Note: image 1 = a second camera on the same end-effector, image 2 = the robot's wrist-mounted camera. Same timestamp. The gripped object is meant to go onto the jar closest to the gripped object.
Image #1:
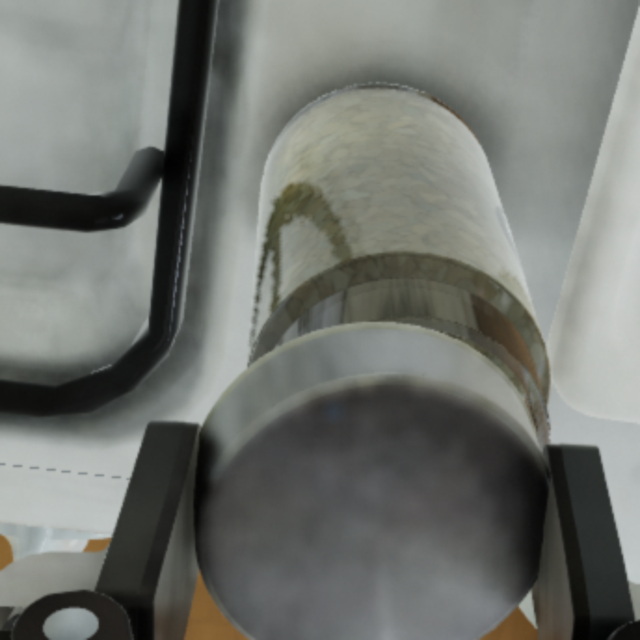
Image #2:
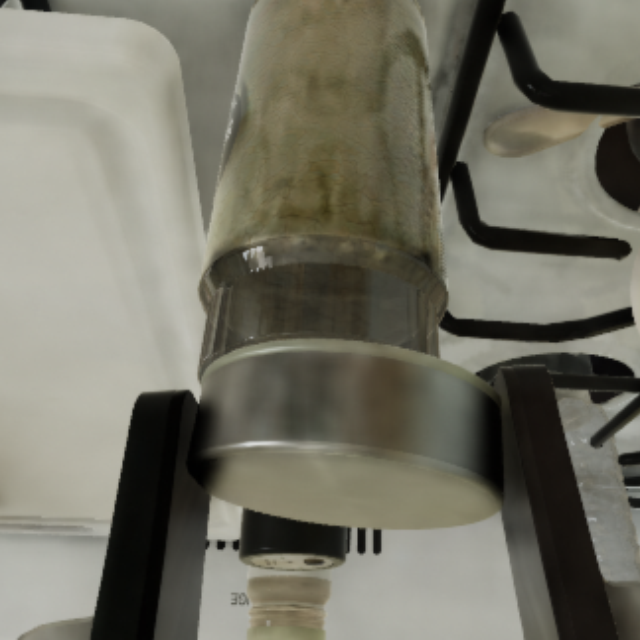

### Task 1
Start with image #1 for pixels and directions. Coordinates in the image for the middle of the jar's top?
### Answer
(405, 447)
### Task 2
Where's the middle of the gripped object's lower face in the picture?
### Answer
(365, 475)
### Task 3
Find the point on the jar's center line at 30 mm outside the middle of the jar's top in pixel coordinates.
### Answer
(421, 591)
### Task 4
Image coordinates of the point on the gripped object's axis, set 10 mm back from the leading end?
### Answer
(374, 519)
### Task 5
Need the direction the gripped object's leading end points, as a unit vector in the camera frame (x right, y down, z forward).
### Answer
[-0.12, -0.47, 0.88]
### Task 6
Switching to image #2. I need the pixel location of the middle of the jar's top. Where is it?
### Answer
(319, 387)
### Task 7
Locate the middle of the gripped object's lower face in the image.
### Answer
(351, 399)
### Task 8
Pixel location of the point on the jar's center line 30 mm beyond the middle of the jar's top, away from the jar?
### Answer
(308, 613)
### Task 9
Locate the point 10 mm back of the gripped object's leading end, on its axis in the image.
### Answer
(344, 469)
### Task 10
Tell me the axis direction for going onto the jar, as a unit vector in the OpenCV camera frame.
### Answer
[0.01, -0.77, 0.64]
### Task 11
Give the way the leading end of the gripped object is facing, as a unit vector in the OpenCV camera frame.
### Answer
[0.09, -0.78, 0.62]
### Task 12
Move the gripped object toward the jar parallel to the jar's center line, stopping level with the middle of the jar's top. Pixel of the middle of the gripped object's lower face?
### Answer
(351, 381)
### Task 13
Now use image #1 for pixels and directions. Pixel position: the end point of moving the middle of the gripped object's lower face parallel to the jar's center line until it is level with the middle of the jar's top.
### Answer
(365, 462)
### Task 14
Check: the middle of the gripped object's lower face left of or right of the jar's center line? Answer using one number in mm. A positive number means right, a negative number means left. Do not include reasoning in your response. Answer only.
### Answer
-5.5
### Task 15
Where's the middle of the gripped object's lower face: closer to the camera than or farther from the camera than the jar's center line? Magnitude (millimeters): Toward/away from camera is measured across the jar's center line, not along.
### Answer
farther, 1.9 mm
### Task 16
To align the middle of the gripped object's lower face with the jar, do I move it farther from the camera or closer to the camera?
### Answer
closer
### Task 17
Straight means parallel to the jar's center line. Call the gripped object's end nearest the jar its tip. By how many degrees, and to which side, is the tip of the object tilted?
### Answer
4° to the left
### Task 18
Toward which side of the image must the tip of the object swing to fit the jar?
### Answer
Right
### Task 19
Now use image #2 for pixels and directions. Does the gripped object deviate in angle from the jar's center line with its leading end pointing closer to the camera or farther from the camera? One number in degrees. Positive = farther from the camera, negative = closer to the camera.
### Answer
-1
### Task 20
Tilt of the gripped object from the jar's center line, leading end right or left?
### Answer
right
